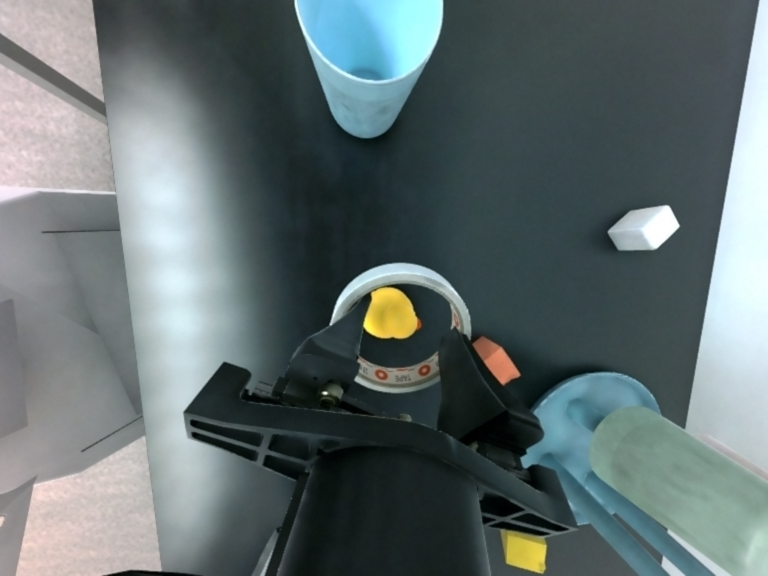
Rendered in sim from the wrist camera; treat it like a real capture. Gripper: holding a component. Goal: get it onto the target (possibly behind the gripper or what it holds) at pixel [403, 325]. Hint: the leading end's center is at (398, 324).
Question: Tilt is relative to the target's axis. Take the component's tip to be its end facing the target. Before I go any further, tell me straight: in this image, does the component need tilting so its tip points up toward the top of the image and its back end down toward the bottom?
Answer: No

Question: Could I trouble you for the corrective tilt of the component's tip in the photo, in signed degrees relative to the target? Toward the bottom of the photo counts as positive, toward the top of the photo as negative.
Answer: +16.6°
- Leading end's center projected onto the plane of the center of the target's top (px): (393, 318)
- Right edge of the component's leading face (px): (461, 325)
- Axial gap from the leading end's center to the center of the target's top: 17.2 mm

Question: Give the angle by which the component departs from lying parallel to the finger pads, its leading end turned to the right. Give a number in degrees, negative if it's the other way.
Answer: -4.2

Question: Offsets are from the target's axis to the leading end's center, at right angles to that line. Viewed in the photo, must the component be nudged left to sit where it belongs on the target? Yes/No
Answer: No

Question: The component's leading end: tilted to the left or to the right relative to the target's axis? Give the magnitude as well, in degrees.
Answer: 4.5° right

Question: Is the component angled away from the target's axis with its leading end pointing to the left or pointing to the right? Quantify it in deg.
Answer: 4.5° right

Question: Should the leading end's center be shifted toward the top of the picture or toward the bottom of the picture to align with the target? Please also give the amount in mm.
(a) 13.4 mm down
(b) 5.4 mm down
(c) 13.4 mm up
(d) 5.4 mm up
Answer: b

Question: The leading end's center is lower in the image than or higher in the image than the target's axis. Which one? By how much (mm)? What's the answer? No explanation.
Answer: 5.4 mm higher
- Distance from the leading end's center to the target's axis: 9.1 mm
